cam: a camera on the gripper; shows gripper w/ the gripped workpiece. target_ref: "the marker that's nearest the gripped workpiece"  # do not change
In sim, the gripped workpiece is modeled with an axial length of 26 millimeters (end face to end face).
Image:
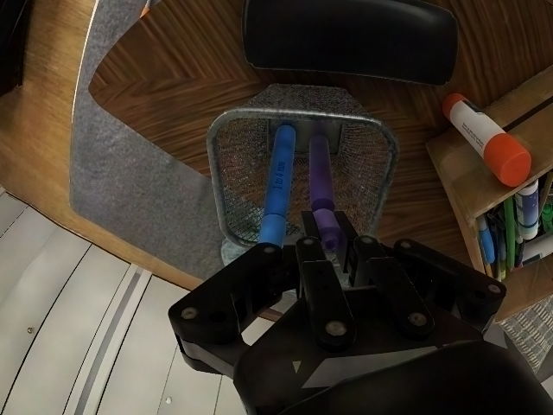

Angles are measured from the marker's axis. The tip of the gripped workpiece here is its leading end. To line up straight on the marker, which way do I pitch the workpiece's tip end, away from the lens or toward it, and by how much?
Toward the lens, 10°
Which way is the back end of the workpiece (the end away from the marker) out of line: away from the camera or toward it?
Toward it
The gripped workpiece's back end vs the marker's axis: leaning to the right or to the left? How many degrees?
9° right
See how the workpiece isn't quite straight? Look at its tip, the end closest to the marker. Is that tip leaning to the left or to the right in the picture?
Left
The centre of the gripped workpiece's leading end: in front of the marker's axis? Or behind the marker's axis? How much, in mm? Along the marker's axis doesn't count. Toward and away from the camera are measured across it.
0.4 mm in front
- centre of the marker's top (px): (322, 207)
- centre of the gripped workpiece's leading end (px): (322, 219)
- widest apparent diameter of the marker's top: 24 px
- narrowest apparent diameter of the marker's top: 18 px
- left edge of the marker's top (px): (310, 207)
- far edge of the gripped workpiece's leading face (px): (322, 229)
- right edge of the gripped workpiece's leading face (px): (334, 217)
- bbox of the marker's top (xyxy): [310, 198, 334, 216]
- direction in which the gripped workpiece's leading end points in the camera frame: [-0.03, -0.50, 0.86]
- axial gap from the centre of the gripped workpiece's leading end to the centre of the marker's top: 11.4 mm
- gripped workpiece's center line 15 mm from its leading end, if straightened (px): (322, 236)
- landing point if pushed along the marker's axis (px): (322, 207)
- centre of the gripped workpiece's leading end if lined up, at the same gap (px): (323, 219)
